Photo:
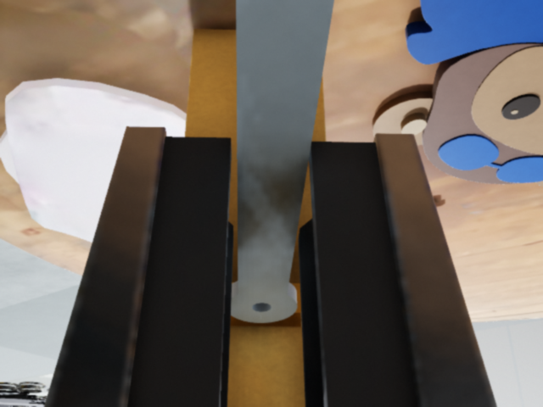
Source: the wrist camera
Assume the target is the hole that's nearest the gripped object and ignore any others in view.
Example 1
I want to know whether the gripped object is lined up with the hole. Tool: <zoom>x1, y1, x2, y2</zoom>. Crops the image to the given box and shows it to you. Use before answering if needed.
<zoom>170, 177, 400, 407</zoom>
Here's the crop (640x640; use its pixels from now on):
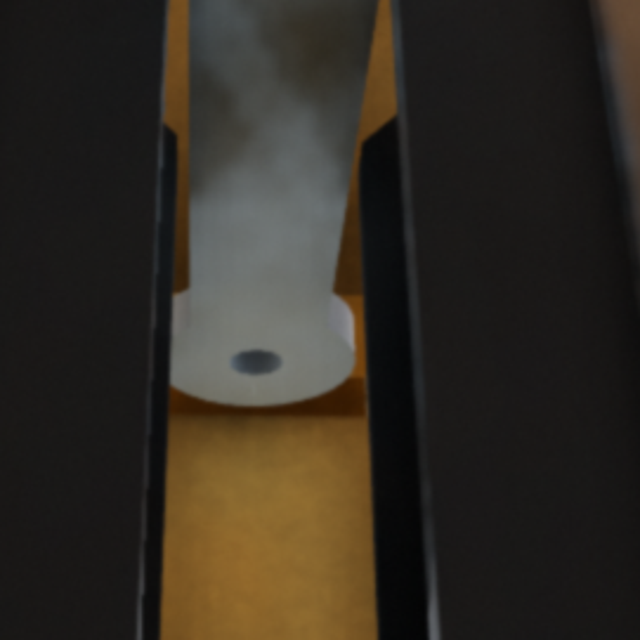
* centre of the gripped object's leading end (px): [252, 387]
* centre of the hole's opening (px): [253, 353]
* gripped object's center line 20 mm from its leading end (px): [265, 215]
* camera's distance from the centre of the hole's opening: 10.7 cm
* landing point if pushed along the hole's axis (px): [251, 398]
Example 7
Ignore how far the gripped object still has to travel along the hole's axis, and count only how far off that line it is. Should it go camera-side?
No.
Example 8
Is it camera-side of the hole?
Yes.
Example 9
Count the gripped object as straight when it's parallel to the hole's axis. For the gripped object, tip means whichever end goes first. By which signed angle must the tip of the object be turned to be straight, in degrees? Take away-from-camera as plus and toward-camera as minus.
+8°
